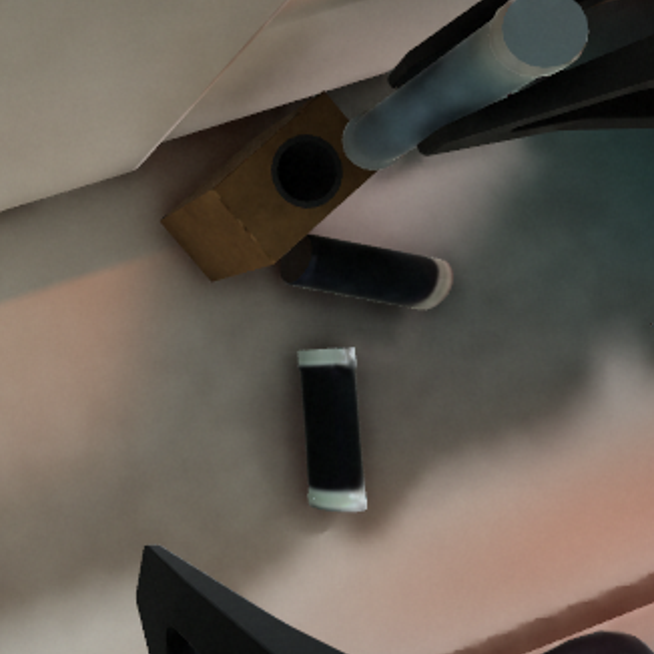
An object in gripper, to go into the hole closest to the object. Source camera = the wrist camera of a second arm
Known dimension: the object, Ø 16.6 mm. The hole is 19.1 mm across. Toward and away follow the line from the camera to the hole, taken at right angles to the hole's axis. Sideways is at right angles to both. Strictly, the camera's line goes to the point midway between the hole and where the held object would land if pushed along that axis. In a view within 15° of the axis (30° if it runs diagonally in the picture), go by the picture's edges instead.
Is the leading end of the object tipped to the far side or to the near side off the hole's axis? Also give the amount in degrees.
5° to the far side

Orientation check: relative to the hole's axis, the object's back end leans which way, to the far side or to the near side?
Near side

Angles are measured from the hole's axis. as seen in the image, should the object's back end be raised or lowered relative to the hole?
it should be lowered.

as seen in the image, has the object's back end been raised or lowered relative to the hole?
it's been raised.

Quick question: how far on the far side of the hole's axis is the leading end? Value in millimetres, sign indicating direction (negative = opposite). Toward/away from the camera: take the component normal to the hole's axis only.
3
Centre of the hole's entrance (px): (307, 171)
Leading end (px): (372, 141)
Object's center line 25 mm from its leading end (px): (442, 95)
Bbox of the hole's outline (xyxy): [277, 141, 336, 201]
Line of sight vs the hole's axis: 38°
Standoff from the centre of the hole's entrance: 22 mm
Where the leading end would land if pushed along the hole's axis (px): (316, 169)
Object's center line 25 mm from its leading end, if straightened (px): (455, 100)
